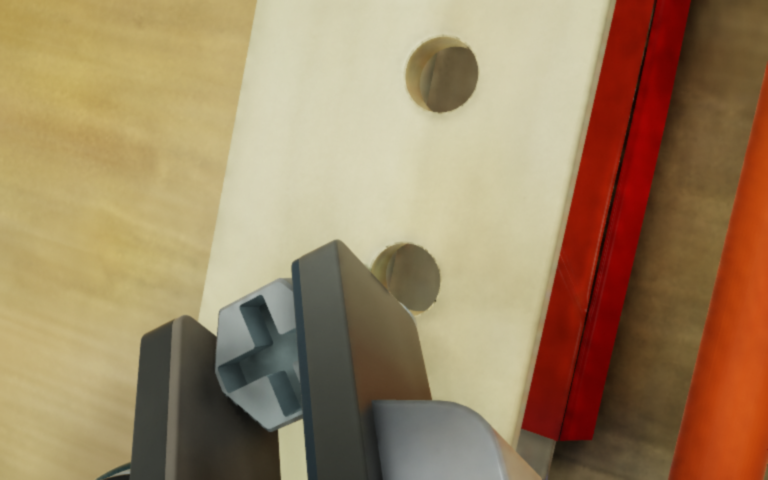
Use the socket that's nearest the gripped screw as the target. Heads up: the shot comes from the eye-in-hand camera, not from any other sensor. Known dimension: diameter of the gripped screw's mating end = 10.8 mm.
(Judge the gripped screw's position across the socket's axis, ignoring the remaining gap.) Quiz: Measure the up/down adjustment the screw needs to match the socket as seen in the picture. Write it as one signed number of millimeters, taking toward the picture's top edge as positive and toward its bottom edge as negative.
+8.0 mm
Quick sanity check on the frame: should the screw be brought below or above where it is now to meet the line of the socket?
Above
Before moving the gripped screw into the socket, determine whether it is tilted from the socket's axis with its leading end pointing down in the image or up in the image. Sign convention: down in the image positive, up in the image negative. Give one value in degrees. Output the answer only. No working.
3
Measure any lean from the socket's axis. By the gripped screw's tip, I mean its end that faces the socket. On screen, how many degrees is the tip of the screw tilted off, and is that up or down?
3°, down
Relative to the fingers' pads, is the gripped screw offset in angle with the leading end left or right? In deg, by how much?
Right, 1 deg
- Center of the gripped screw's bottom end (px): (399, 326)
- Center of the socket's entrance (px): (404, 280)
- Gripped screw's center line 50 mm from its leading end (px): (277, 354)
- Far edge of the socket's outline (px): (371, 291)
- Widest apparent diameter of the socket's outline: 74 px
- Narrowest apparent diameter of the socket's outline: 70 px
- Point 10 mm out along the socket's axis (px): (387, 284)
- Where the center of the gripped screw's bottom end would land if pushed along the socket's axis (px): (411, 321)
